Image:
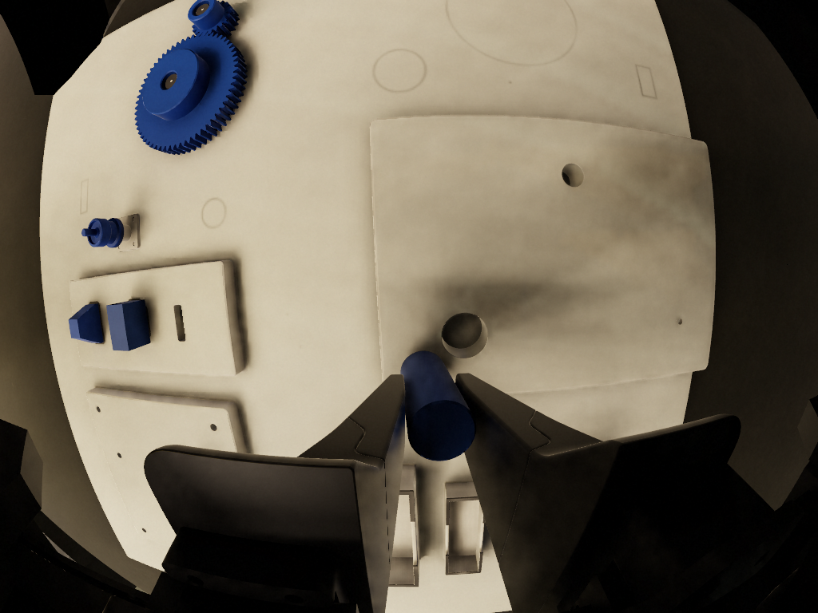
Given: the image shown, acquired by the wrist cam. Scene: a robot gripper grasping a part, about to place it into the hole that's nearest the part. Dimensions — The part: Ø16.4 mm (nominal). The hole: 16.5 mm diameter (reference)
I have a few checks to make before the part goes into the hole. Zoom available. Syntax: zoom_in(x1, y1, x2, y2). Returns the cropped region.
zoom_in(340, 310, 520, 490)
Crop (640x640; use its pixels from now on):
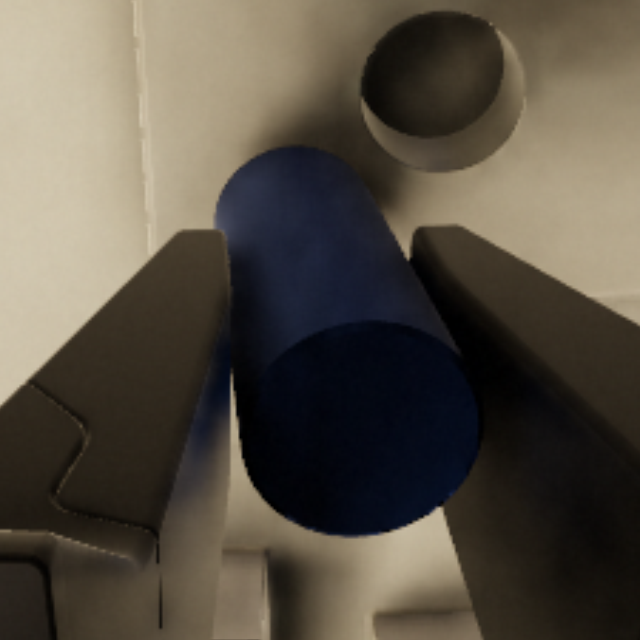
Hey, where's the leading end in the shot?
(294, 221)
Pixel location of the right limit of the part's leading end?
(372, 204)
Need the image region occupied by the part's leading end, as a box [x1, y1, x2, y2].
[214, 144, 373, 296]
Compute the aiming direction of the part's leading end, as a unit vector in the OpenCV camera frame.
[-0.06, -0.12, 0.99]
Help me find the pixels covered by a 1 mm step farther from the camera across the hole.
9.5
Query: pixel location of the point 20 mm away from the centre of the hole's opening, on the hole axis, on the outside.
(468, 143)
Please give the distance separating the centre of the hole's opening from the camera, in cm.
13.2 cm
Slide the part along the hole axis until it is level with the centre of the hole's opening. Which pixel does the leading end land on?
(294, 214)
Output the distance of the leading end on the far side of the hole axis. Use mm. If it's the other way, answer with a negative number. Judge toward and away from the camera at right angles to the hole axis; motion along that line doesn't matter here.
9.9
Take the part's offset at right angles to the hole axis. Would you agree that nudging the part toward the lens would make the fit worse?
No
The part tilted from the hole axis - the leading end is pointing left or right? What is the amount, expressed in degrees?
6° left
